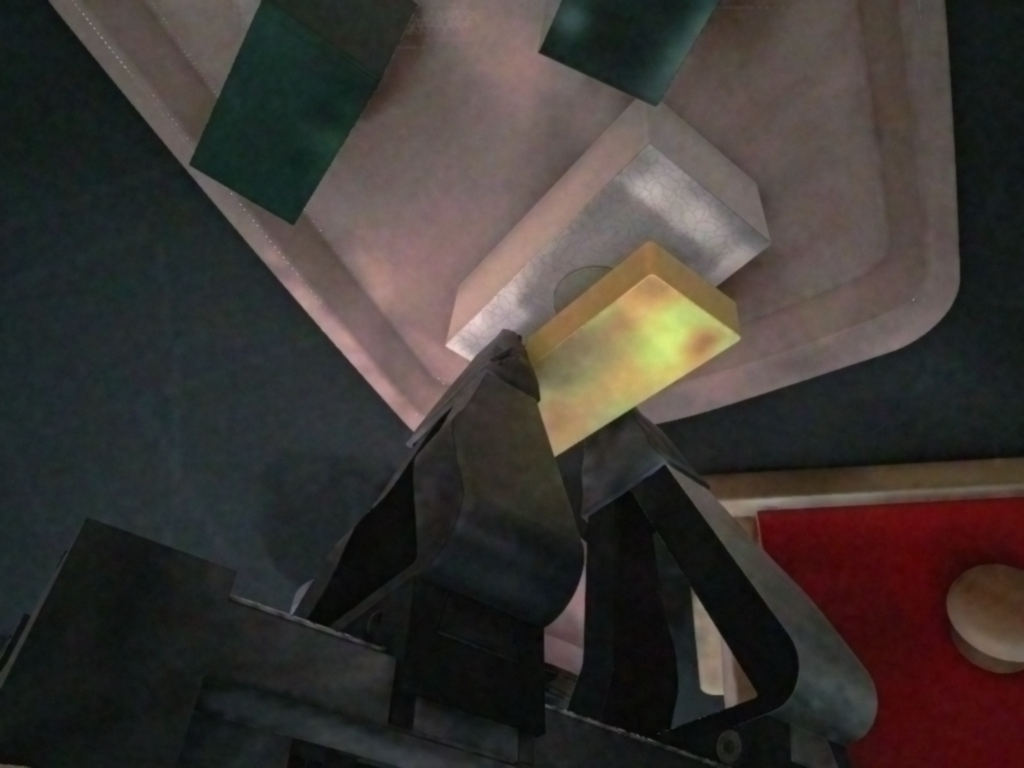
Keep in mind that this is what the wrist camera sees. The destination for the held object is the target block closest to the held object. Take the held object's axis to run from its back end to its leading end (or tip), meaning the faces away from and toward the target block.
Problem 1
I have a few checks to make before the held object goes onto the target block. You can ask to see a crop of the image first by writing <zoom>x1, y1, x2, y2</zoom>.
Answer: <zoom>360, 150, 890, 680</zoom>
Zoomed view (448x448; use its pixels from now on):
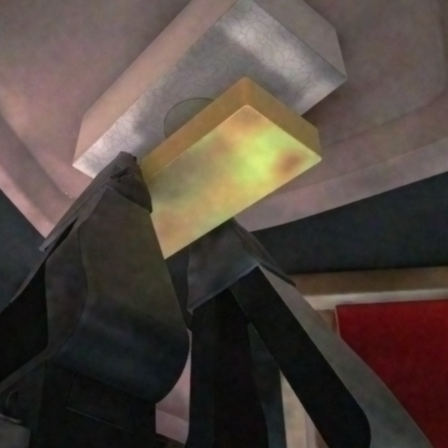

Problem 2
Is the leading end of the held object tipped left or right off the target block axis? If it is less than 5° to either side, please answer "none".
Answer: none

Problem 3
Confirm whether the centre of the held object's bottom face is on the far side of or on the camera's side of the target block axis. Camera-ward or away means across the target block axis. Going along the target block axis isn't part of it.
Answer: far side

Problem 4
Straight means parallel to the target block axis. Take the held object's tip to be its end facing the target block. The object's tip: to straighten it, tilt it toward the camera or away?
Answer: Away, by 4°.

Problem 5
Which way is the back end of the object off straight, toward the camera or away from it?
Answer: Away from the camera, by 4°.

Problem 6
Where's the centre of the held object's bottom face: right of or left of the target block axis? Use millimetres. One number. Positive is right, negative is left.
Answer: -5.8

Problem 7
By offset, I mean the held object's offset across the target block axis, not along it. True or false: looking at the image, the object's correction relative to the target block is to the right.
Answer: True

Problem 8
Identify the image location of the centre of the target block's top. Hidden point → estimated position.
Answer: [198, 129]

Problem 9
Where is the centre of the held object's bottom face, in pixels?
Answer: [174, 183]

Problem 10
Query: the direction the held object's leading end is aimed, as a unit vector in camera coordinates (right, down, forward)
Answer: [0.09, -0.76, 0.64]

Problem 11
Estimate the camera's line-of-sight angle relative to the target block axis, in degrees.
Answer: 40°

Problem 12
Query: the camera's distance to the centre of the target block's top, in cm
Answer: 17.1 cm

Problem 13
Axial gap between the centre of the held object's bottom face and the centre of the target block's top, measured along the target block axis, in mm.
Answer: 10.9 mm

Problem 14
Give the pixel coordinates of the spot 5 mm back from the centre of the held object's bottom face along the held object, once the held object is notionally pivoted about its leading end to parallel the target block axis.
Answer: [173, 197]

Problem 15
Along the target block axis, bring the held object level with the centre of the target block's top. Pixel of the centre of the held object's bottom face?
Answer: [175, 156]
